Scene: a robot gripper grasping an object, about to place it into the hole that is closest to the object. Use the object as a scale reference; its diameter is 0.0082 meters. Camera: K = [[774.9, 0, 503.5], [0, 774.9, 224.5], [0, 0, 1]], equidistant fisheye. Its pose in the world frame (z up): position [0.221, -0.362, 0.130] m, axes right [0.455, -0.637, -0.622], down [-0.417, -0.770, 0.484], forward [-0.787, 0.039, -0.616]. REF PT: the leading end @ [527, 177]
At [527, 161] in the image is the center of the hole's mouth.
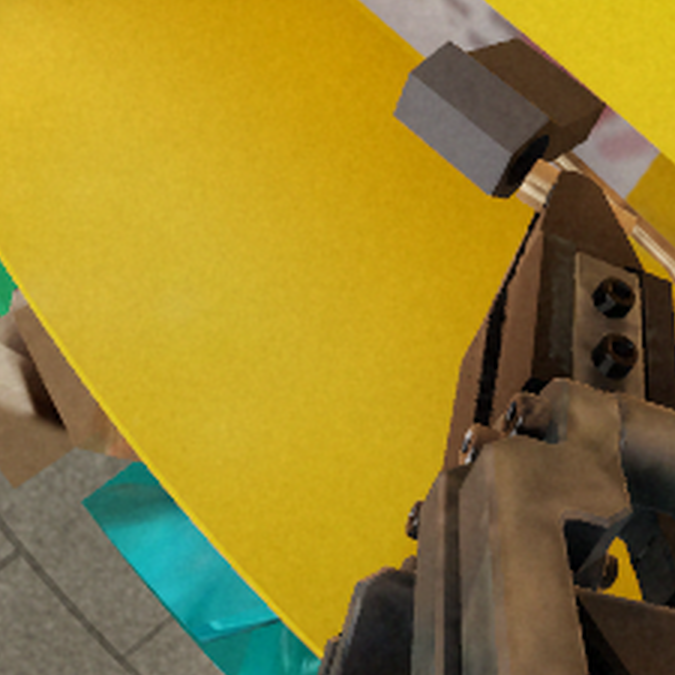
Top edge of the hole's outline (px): [549, 135]
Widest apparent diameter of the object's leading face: 46 px
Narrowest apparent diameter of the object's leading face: 3 px
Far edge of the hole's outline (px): [534, 166]
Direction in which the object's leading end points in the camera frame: [-0.85, -0.53, 0.05]
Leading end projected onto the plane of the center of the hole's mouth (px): [515, 167]
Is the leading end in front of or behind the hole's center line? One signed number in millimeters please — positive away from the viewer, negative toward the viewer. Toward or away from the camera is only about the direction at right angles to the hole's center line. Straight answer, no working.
-3.3
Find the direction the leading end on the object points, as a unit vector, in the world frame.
[-0.21, 0.95, 0.24]
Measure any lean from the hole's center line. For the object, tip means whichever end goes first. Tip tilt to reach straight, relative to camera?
12.1° away from the camera.
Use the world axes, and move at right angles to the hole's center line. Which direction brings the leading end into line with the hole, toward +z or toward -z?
-z
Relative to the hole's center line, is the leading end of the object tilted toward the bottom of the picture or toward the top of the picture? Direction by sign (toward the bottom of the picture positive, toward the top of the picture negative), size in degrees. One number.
+7.7
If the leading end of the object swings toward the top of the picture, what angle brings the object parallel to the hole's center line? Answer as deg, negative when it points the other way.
+7.7
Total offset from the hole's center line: 4.1 mm
